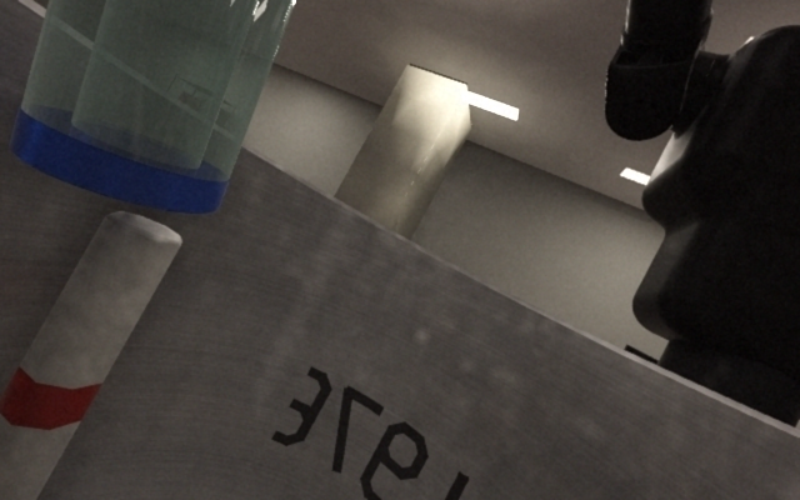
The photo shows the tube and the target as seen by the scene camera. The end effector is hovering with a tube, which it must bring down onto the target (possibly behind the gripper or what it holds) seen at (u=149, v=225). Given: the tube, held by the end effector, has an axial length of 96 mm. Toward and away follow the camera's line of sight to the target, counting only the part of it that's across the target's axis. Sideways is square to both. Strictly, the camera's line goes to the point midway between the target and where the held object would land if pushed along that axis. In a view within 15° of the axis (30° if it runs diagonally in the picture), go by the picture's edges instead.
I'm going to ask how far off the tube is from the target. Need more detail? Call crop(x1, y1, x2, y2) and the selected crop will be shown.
crop(10, 0, 370, 360)
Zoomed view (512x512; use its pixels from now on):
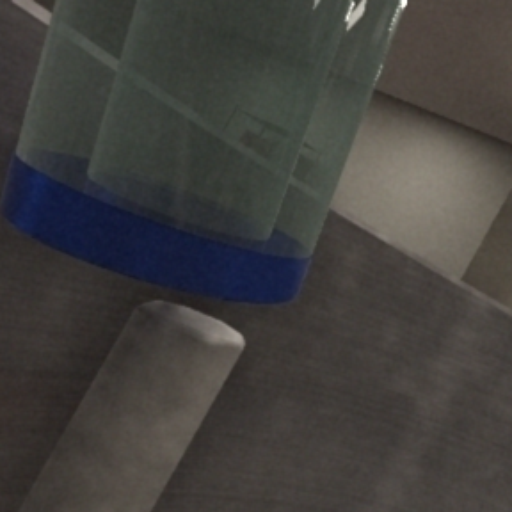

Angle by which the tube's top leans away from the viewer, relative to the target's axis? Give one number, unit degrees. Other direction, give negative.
-7

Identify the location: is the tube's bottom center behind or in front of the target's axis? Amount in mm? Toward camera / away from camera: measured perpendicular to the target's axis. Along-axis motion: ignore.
2.9 mm in front

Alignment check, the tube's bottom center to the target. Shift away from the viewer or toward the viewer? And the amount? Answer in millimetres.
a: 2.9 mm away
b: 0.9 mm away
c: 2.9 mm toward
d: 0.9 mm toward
a

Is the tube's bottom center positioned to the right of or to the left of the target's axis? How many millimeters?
5.7 mm left

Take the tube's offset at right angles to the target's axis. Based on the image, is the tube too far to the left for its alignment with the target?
Yes

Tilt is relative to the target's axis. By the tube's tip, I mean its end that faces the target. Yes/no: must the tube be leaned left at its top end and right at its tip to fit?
no

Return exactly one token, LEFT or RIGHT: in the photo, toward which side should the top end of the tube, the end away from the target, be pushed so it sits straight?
RIGHT
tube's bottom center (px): (171, 254)
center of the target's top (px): (198, 320)
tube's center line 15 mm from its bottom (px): (211, 134)
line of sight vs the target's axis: 78°

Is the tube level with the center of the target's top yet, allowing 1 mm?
no
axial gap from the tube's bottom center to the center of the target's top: 6.8 mm
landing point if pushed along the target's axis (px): (143, 304)
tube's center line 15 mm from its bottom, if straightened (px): (234, 146)
